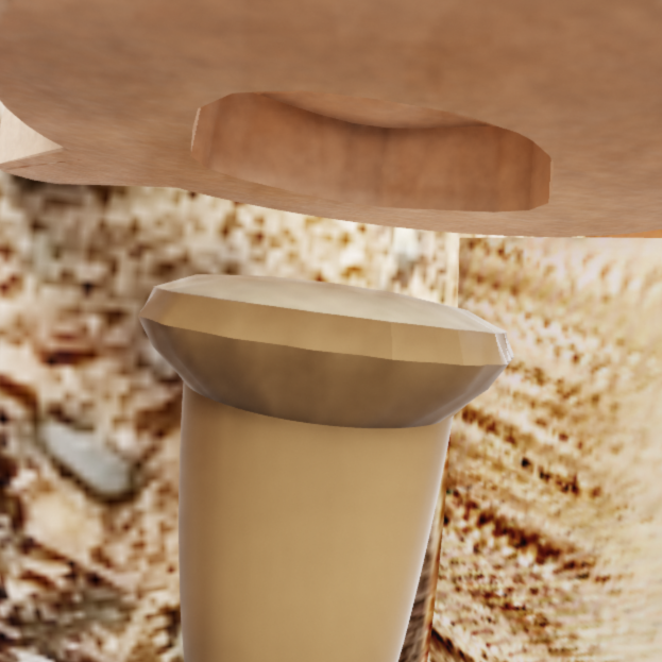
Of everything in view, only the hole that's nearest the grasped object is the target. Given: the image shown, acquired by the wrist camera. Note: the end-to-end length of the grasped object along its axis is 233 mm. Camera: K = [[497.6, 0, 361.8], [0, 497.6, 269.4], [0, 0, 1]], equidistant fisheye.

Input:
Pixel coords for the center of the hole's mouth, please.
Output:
(370, 171)
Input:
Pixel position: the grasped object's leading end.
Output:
(333, 282)
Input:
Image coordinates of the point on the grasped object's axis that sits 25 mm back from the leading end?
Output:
(310, 463)
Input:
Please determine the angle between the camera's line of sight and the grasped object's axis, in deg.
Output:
87
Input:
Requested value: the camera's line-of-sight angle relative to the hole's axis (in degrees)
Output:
76
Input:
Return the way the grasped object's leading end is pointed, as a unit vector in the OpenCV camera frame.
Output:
[0.13, -0.99, 0.08]
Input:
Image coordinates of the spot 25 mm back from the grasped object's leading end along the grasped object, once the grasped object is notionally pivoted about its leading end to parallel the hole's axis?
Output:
(311, 462)
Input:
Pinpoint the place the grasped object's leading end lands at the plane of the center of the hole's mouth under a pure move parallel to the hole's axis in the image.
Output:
(349, 161)
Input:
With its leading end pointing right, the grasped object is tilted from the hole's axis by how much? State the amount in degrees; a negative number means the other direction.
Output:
0
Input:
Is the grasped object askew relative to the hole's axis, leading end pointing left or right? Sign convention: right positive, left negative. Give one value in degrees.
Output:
0
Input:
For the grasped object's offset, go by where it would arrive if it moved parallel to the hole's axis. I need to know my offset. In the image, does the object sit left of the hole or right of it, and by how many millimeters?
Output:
Left of it, 3.2 mm
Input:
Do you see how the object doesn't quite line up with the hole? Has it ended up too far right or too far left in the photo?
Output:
It's ended up too far left.
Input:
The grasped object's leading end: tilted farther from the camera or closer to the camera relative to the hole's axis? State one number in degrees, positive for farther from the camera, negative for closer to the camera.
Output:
+1
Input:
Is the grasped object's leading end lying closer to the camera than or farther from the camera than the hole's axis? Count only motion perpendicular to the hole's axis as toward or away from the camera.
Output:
closer
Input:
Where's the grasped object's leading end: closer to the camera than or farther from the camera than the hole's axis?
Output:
closer
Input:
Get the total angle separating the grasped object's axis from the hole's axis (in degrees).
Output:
1
